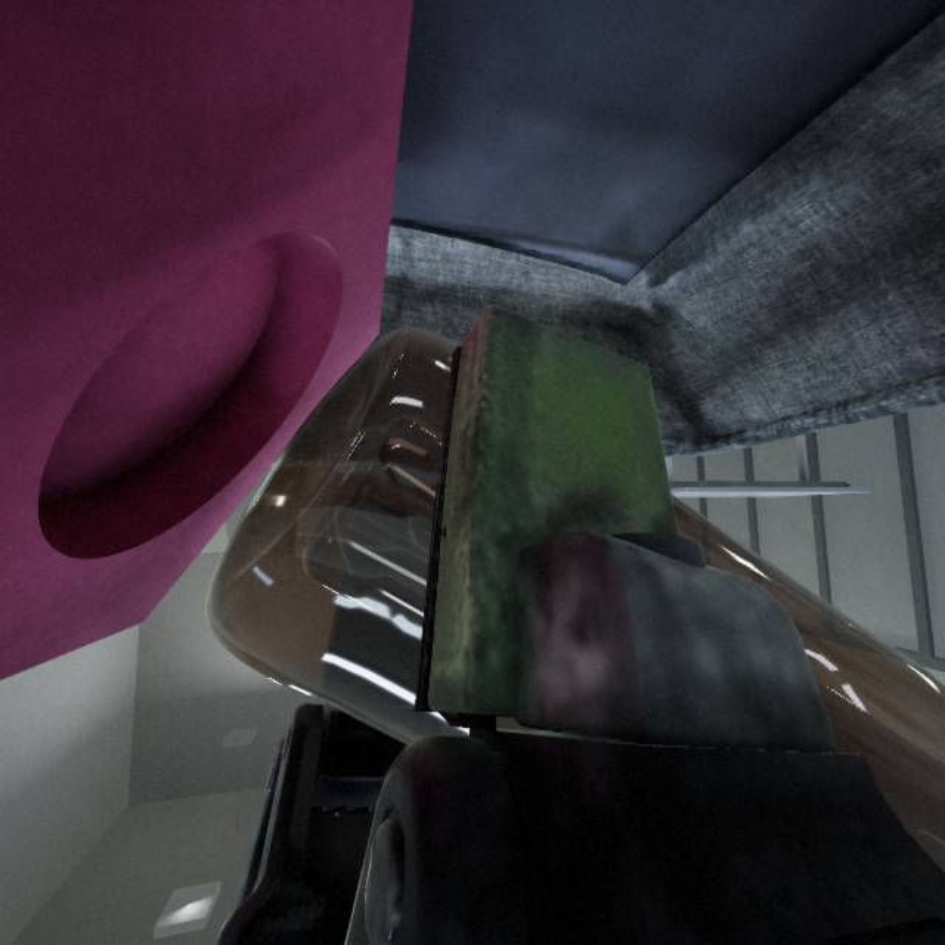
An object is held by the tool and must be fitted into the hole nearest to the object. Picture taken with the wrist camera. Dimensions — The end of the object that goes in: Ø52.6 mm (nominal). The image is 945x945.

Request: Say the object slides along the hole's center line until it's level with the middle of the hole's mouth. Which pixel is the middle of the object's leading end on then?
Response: (223, 401)
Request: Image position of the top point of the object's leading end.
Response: (400, 335)
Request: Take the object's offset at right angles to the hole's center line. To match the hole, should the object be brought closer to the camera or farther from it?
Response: Farther
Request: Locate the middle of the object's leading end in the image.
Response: (312, 462)
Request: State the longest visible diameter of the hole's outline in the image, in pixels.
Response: 408
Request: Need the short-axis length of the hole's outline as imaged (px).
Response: 176
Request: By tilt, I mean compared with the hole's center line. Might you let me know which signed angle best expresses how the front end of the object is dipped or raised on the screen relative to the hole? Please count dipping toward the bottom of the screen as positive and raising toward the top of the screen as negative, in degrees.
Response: +3°
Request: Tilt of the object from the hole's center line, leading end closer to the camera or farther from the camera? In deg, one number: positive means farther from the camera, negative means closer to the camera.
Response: -1
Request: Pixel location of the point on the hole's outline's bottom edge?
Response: (103, 557)
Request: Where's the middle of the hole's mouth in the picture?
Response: (232, 403)
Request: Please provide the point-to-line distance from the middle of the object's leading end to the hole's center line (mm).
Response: 2.9
